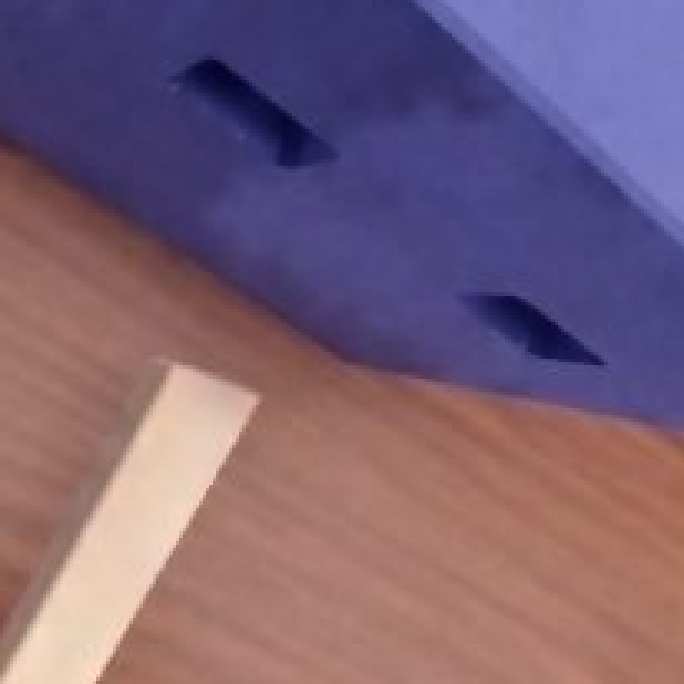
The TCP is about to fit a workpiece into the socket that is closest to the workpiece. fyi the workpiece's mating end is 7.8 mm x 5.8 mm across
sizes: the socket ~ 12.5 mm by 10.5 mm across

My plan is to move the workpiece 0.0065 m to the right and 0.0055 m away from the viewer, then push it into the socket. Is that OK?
Not yet. That move goes the wrong way. Shift the workpiece 0.0065 m to the left and 0.0055 m away from the viewer. Then guide it straight in.
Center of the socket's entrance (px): [251, 118]
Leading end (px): [211, 368]
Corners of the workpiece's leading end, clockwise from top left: [160, 342], [186, 346], [264, 395], [234, 387]
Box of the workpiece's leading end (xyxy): [160, 342, 264, 395]
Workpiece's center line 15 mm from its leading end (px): [118, 540]
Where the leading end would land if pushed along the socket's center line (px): [338, 139]
